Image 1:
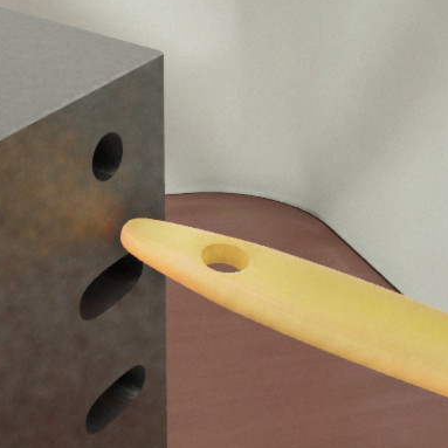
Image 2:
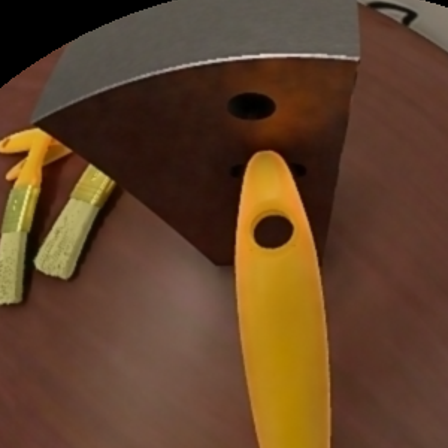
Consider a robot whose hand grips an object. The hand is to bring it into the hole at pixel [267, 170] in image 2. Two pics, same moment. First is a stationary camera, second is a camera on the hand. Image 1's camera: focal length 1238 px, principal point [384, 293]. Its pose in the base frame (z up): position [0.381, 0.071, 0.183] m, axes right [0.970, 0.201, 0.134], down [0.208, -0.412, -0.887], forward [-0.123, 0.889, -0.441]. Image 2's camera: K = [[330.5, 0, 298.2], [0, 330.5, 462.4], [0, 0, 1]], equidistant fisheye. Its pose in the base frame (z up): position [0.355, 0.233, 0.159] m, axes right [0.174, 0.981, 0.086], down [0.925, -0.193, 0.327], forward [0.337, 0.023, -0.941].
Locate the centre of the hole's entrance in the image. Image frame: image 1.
[112, 285]
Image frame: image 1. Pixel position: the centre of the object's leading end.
[123, 229]
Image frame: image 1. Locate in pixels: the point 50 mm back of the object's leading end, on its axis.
[419, 343]
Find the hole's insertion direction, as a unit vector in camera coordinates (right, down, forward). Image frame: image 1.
[-0.90, -0.30, 0.32]
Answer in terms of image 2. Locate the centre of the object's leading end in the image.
[264, 152]
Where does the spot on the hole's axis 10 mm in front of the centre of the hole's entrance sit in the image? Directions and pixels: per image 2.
[263, 208]
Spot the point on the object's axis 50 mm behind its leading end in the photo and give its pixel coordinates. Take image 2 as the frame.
[290, 396]
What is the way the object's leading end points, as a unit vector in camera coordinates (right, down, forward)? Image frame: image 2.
[-0.09, -0.88, -0.46]
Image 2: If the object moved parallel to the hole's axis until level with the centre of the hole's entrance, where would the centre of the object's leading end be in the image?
[265, 145]
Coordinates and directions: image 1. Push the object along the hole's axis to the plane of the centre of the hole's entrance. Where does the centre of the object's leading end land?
[113, 226]
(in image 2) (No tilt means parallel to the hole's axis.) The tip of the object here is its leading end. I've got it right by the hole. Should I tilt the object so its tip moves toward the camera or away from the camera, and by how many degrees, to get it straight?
Tip away from the camera, 7°
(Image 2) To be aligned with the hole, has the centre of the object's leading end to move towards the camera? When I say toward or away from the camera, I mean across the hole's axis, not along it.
No
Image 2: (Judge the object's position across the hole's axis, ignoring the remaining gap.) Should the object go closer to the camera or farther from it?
Farther
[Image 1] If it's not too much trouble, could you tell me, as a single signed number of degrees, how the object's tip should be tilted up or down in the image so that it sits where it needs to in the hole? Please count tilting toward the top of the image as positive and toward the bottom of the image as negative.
-2°
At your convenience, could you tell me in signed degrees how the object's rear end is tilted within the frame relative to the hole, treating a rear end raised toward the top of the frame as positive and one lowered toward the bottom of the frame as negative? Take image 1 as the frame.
-2°
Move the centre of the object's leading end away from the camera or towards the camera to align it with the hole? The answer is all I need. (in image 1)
Away
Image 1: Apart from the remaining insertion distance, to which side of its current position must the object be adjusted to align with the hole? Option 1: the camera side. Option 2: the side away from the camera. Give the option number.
2
